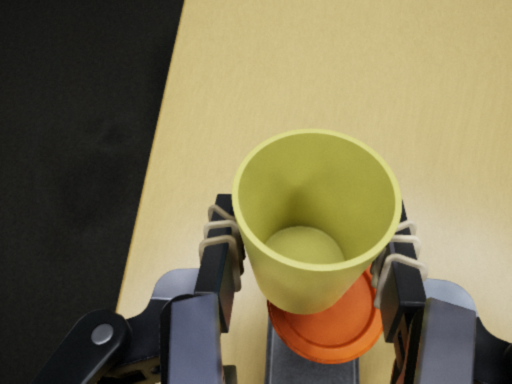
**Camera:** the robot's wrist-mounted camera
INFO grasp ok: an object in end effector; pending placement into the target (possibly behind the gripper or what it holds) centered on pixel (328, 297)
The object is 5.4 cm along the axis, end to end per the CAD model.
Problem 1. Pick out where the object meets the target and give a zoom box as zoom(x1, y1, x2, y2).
zoom(220, 104, 500, 384)
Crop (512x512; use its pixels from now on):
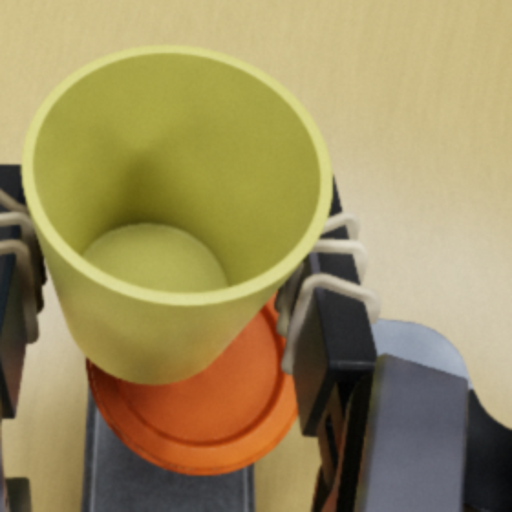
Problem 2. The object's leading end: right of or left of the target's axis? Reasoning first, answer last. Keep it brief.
Leading end at (148, 299), target at (197, 353)
Gap along the axis ≈ 20.5 mm
Pushed straight in, it lands at (145, 314)
Its miss has a component of 50.0 px left
Scale that way ≈ 4.31 px/mm
Offset = 50.0 / 4.31 = 11.6 mm
Answer: left
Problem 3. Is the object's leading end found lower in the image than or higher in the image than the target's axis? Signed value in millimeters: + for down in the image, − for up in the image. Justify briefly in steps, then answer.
Leading end at (148, 299), target at (197, 353)
Gap along the axis ≈ 20.5 mm
Pushed straight in, it lands at (145, 314)
Its miss has a component of 39.6 px up in the image
Scale that way ≈ 4.37 px/mm
Offset = 39.6 / 4.37 = 9.1 mm
Answer: -9.1
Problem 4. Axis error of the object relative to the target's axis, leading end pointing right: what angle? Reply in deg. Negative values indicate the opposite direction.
-3
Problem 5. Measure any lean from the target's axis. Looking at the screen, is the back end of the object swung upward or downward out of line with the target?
upward
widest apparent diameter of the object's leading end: 175 px
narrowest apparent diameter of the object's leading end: 161 px
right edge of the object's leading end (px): (235, 299)
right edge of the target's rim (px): (285, 353)
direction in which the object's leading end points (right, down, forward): [0.03, 0.55, 0.84]
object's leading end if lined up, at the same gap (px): (207, 342)
